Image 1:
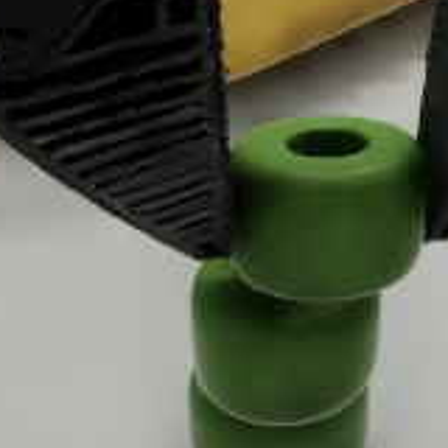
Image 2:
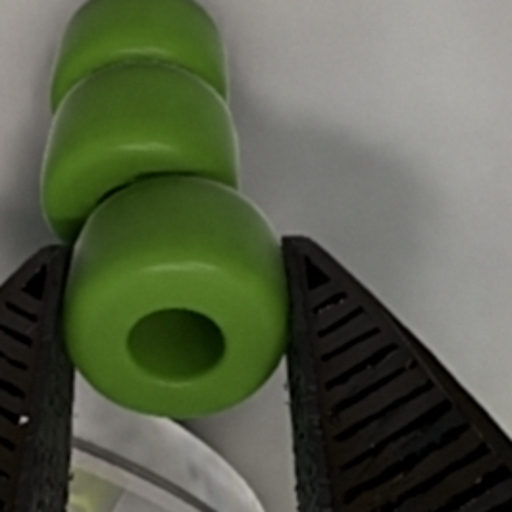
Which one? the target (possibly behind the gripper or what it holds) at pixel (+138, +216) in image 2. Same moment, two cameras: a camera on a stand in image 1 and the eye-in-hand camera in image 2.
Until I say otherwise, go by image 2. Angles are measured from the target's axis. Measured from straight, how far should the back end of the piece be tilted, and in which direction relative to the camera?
12°, away from the camera

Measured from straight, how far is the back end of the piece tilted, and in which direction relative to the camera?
12°, toward the camera

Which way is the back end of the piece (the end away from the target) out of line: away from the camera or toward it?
Toward it

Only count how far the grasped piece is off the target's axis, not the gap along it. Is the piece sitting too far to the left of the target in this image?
No

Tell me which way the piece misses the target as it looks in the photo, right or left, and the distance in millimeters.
Right, 5.7 millimeters

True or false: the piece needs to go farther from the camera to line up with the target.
False

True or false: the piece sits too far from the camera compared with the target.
True

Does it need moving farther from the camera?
No.
